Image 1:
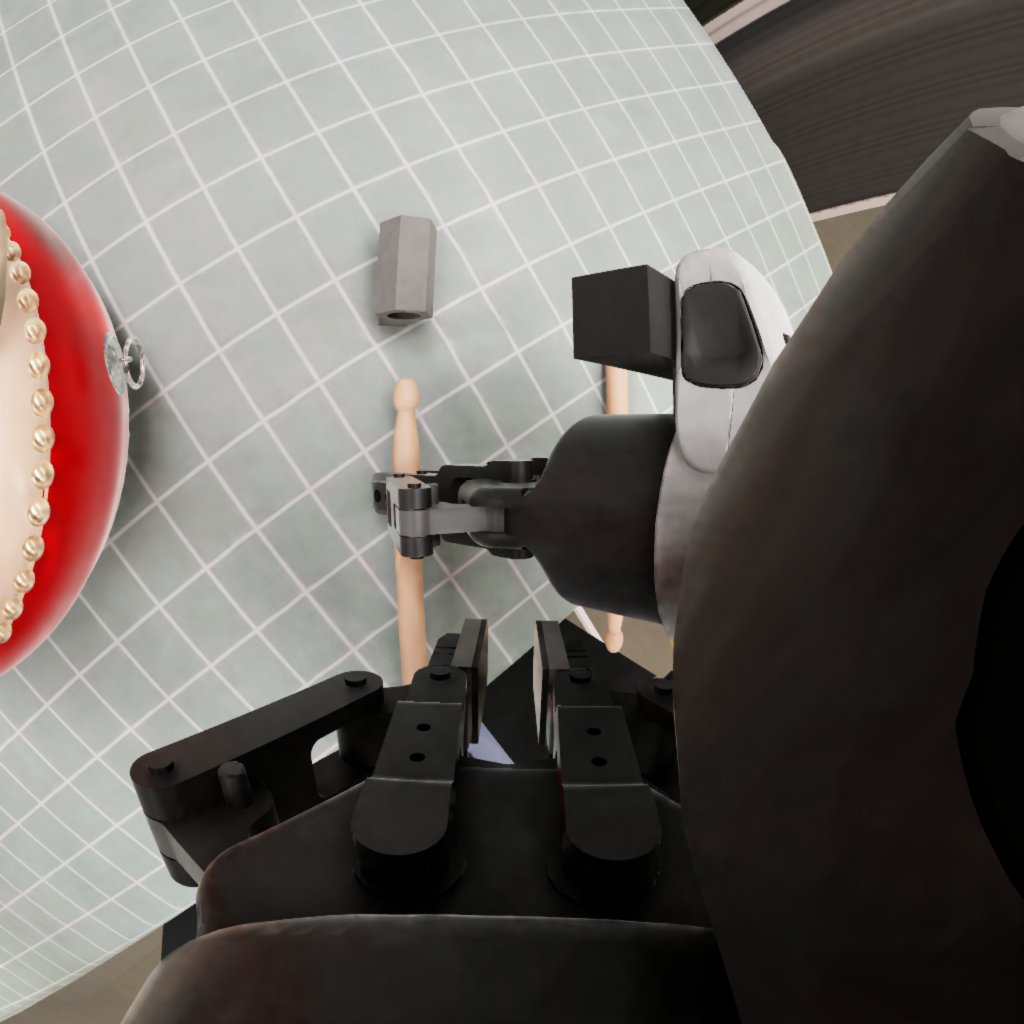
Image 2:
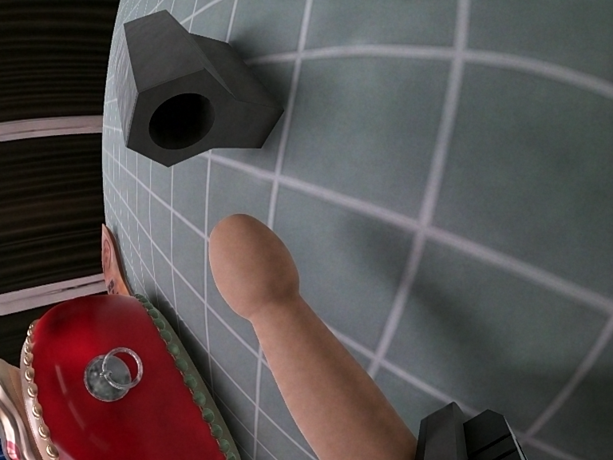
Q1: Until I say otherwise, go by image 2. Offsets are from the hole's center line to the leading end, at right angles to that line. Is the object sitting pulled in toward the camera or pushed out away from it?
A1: Pulled in toward the camera, 2 mm.
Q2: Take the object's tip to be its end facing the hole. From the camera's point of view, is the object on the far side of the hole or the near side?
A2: The near side
